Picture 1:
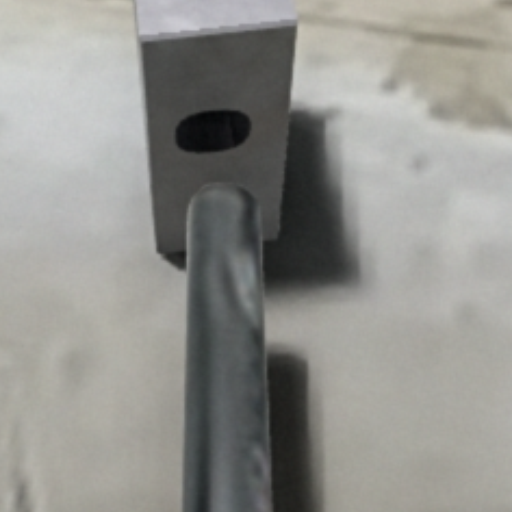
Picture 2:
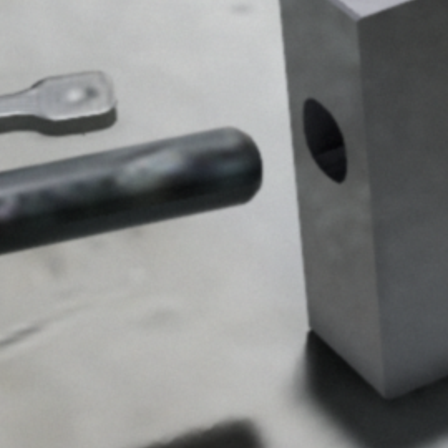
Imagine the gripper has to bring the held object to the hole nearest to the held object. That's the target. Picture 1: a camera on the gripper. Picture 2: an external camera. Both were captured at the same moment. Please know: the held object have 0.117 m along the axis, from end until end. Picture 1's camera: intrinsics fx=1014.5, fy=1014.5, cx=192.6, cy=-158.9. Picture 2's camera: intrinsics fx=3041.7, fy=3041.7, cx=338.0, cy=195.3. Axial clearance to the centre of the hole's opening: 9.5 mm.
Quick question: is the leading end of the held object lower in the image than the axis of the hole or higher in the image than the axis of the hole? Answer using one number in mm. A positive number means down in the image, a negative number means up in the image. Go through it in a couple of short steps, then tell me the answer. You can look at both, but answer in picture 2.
Leading end at (254, 161), hole at (324, 140)
Gap along the axis ≈ 9.5 mm
Pushed straight in, it lands at (324, 134)
Its miss has a component of 5.4 px up in the image
Scale that way ≈ 8.46 px/mm
Offset = 5.4 / 8.46 = 0.6 mm
=> -0.6

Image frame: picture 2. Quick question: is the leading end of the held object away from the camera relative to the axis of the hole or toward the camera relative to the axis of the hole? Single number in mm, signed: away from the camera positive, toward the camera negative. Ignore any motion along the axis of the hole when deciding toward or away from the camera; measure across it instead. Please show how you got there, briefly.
Picture 2: leading end at (254, 161), hole at (324, 140)
Picture 1: leading end at (223, 195), hole at (212, 131)
Let g be the gap along the axis, d the offset away from picture 2's camera, and s the offset downward in picture 2
s ≈ -0.6 mm
In picture 2 it looks 8.5 mm out along the axis: 0.92 g + 0.4 d = 8.5
In picture 1 it looks 0.1 mm across the axis (right is positive): -0.86 d + 0.51 s = 0.1
Solving: g = 9.4 mm, d = -0.5 mm
=> -0.5

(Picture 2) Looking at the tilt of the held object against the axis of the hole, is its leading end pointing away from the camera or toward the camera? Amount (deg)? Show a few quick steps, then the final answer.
If it were straight, the held object would be seen about 68° from end-on
It's seen about 72° from end-on
Its rear end leans 72 - 68 = 4° away from the camera, so its leading end points toward the camera
=> toward, 4 deg

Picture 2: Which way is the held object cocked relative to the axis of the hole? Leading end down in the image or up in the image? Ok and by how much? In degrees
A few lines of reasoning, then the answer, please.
Leading end at (254, 161)
20 mm back along its center line: (92, 194)
If it were straight, that would be at (102, 218)
The difference has a component of 26.3 px up in the image
At about 8.73 px/mm, that's 26.3 / 8.73 = 3.0 mm
Its rear end leans asin(3.0 / 20) = 9° that way, so its leading end points down in the image
=> down, 9 deg
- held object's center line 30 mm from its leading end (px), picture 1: (225, 460)
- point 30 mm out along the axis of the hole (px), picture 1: (250, 372)
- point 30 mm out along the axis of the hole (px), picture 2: (99, 225)
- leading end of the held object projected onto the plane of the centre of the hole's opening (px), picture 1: (213, 128)

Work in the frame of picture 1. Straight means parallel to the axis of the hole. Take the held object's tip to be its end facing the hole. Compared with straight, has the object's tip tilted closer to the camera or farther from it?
Farther from the camera.
